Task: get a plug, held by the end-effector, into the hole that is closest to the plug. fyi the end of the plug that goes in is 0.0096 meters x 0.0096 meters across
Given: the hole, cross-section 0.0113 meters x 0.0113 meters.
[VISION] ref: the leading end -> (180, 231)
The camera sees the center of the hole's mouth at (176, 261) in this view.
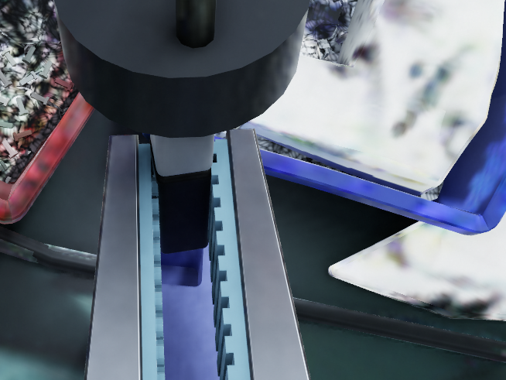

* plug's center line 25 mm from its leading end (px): (180, 162)
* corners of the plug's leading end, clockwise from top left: (152, 213), (200, 206), (209, 249), (160, 257)
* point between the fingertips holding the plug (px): (183, 186)
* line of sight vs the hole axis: 29°
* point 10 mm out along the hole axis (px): (179, 237)
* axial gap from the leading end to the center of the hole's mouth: 17.4 mm
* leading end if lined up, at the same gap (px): (182, 218)

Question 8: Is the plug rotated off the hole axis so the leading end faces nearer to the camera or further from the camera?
further

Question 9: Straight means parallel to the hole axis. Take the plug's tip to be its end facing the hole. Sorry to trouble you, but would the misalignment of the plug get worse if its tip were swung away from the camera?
Yes

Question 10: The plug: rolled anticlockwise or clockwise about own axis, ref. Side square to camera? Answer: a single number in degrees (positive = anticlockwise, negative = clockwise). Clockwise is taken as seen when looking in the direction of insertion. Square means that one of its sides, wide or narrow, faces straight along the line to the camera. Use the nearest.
10

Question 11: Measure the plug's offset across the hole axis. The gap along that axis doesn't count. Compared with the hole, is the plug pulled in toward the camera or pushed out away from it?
Pulled in

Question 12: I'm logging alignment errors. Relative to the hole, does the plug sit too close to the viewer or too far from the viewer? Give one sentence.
It sits too close to the viewer.

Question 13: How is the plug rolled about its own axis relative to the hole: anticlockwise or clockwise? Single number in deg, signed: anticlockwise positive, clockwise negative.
13

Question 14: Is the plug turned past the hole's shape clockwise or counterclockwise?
counterclockwise

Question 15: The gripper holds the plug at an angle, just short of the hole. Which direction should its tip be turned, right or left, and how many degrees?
Left, 4 degrees

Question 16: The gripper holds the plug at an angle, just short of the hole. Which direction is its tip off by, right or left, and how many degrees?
Right, 4 degrees

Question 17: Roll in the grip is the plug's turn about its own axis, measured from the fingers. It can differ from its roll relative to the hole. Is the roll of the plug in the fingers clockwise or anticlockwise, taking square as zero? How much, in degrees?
7° anticlockwise
